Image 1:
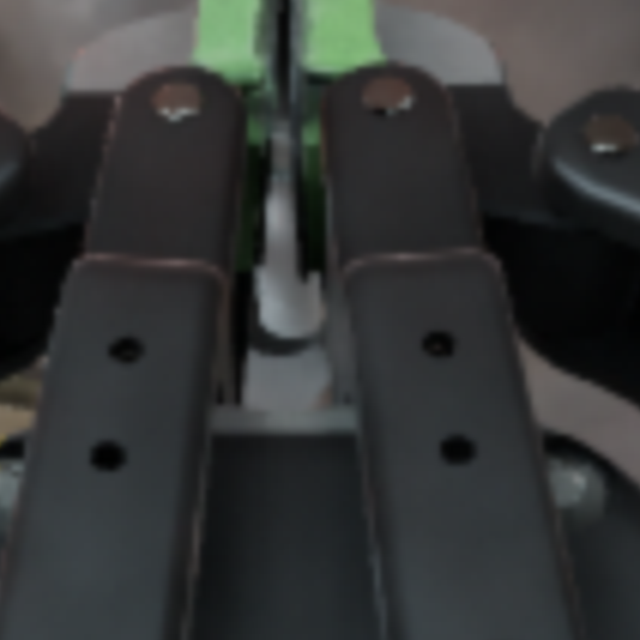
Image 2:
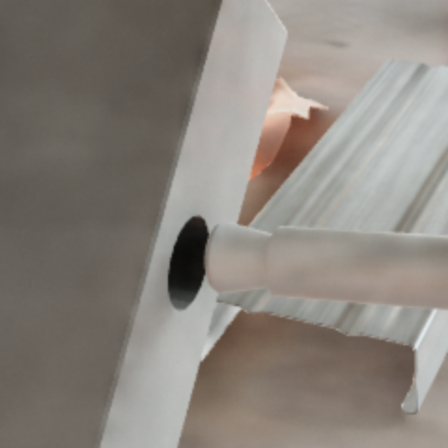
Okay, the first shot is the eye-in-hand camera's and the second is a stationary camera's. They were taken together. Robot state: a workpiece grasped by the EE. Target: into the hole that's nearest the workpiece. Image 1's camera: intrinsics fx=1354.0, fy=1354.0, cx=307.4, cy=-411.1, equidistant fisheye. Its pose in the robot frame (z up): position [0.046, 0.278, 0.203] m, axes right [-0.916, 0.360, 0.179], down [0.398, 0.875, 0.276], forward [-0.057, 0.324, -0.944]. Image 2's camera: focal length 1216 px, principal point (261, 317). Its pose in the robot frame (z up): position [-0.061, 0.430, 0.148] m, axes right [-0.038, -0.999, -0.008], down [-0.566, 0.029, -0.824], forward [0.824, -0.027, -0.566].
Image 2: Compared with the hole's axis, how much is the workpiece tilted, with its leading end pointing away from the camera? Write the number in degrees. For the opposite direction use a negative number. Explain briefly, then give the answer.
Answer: Leading end at (210, 256)
20 mm back along its center line: (350, 266)
If it were straight, that would be at (347, 285)
The difference has a component of 0.0 px away from the camera
At about 1.95 px/mm, that's 0.0 / 1.95 = 0.0 mm
Its rear end leans asin(0.0 / 20) = 0° that way
=> 0
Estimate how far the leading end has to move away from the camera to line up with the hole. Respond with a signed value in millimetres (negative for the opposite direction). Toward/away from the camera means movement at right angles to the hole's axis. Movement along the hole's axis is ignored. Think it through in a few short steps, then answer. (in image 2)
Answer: Image 2: leading end at (210, 256), hole at (189, 263)
Image 1: leading end at (292, 319), hole at (278, 324)
Let g be the gap along the axis, d the offset away from image 2's camera, and s the offset downward in image 2
s ≈ -1.5 mm
In image 2 it looks 2.6 mm out along the axis: 0.92 g + 0.38 d = 2.6
In image 1 it looks 2.0 mm across the axis (right is positive): -0.92 d + 0.39 s = 2.0
Solving: g = 4.0 mm, d = -2.8 mm
=> 2.8
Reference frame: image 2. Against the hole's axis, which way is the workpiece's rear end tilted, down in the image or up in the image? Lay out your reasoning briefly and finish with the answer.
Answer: Leading end at (210, 256)
20 mm back along its center line: (350, 266)
If it were straight, that would be at (347, 285)
The difference has a component of 19.8 px up in the image
At about 7.56 px/mm, that's 19.8 / 7.56 = 2.6 mm
Its rear end leans asin(2.6 / 20) = 7° that way, so its leading end points down in the image
=> up
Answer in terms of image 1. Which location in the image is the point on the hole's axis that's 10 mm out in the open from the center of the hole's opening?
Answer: (281, 281)
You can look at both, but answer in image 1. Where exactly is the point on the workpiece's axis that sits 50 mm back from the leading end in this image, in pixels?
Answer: (288, 90)
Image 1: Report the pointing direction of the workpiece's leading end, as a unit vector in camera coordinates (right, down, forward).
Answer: [0.00, 0.92, 0.38]
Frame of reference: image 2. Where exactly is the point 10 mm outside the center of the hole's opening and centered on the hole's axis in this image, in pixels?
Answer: (254, 277)
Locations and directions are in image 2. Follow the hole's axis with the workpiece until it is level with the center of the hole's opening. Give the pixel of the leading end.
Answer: (184, 251)
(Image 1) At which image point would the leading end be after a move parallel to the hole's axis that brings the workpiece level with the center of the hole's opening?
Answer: (291, 336)
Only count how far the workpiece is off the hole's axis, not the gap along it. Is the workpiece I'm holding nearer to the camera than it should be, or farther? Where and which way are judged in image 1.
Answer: It's nearer than it should be.
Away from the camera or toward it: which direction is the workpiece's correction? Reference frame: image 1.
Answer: Away from the camera.
